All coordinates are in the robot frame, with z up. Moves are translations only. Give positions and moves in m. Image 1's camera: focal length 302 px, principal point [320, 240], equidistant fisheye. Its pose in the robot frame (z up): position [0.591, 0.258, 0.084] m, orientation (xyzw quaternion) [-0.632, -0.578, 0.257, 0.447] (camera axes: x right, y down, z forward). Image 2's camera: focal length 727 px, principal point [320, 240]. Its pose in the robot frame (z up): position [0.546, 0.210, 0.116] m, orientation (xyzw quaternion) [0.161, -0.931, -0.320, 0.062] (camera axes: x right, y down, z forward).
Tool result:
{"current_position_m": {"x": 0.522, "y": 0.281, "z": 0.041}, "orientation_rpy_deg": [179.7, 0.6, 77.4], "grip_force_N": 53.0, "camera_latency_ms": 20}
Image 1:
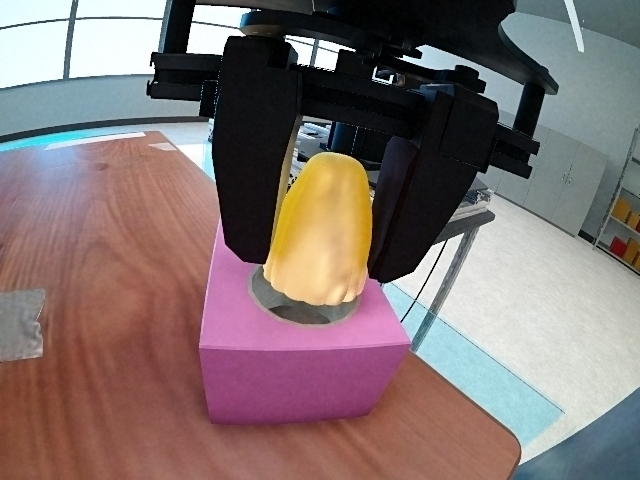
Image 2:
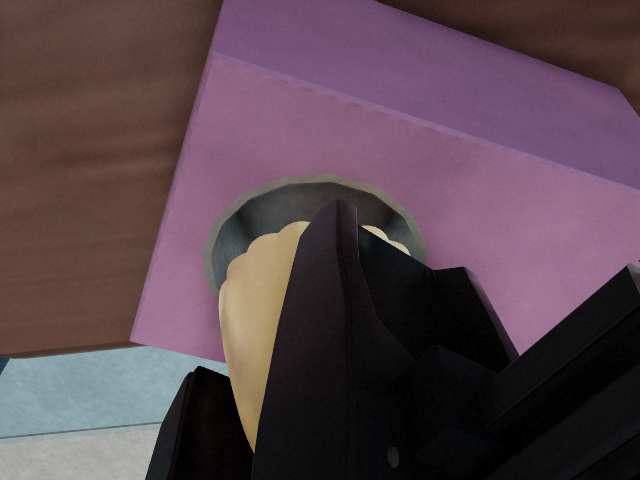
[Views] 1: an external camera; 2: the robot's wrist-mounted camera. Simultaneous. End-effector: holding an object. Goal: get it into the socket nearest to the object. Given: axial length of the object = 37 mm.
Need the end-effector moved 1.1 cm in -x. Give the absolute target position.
{"x": 0.511, "y": 0.281, "z": 0.041}
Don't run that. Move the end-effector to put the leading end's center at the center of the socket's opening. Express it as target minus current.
{"x": 0.002, "y": -0.002, "z": -0.002}
